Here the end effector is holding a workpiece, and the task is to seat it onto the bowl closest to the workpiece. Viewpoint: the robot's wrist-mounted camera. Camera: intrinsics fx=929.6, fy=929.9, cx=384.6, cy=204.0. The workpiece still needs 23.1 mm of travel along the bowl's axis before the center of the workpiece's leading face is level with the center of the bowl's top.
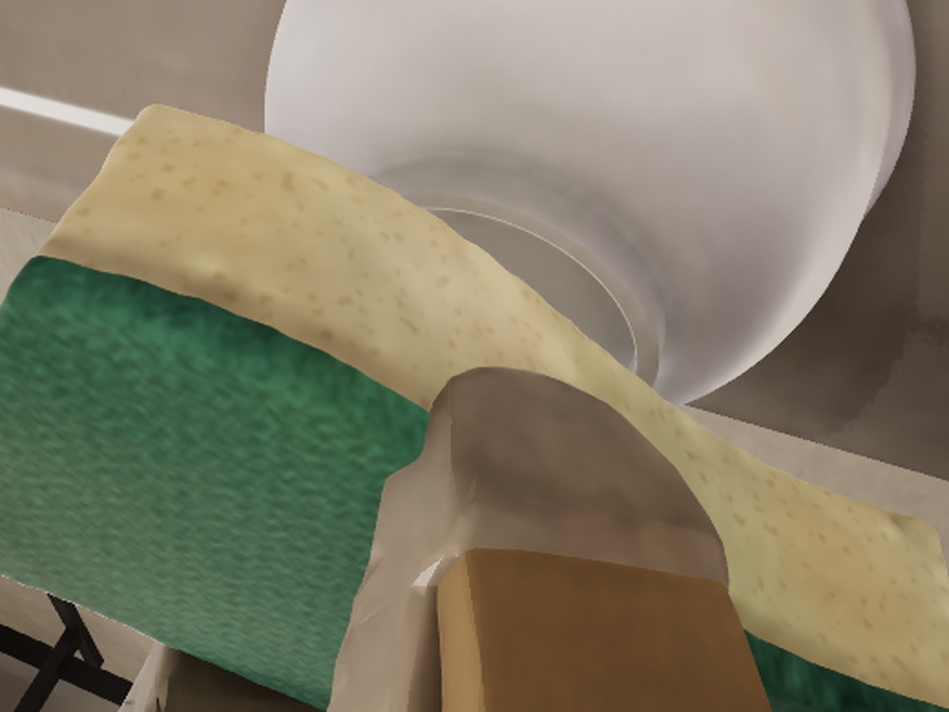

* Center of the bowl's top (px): (470, 331)
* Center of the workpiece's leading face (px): (422, 432)
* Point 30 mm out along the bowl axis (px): (405, 490)
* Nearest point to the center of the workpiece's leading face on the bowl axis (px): (422, 449)
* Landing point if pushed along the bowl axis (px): (471, 314)

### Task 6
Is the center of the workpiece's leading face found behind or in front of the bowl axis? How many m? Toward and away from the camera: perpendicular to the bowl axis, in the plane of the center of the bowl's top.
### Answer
0.0041 m in front

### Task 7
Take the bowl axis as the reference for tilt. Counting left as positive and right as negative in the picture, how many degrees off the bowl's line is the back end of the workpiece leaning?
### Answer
-9°

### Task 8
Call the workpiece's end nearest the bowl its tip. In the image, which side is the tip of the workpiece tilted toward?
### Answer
Left
